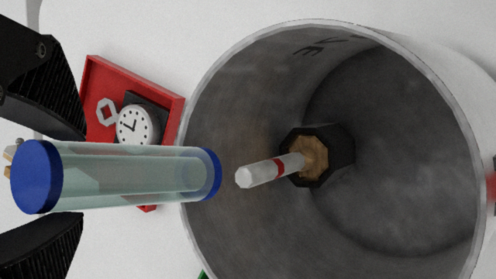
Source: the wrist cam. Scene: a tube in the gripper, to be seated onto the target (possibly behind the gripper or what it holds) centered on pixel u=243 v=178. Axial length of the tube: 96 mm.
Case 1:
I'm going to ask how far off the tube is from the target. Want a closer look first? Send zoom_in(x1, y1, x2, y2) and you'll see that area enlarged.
zoom_in(130, 80, 310, 260)
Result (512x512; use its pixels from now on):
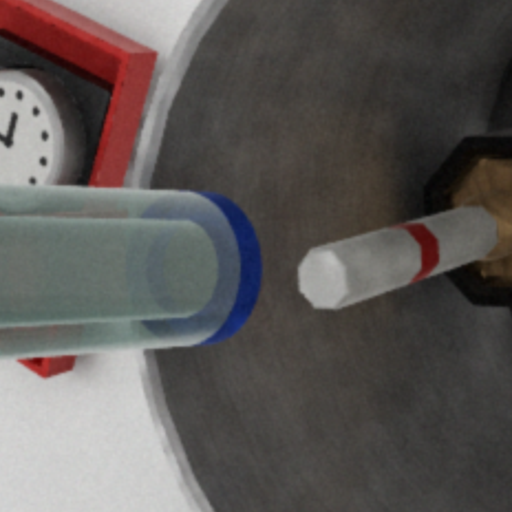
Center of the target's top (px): (321, 279)
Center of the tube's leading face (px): (203, 268)
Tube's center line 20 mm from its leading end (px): (126, 269)
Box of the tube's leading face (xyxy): [148, 191, 263, 345]

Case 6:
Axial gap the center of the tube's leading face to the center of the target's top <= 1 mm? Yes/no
No
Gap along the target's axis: 29.2 mm
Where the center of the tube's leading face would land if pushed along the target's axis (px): (292, 244)
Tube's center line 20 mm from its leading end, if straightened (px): (133, 287)
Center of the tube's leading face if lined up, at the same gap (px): (234, 307)

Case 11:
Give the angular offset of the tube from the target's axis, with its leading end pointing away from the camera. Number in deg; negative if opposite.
-2

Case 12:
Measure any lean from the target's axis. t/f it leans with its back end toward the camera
false

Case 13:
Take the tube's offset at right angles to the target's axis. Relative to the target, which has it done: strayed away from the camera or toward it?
away

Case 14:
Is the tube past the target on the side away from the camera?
Yes

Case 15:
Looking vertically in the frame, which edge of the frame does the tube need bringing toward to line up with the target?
The bottom edge

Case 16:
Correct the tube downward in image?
Yes

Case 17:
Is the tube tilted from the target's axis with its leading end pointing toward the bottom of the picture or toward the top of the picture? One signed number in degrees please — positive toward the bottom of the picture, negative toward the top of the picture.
+9

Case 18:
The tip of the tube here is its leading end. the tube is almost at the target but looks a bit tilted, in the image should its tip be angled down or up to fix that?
its tip should be angled up.
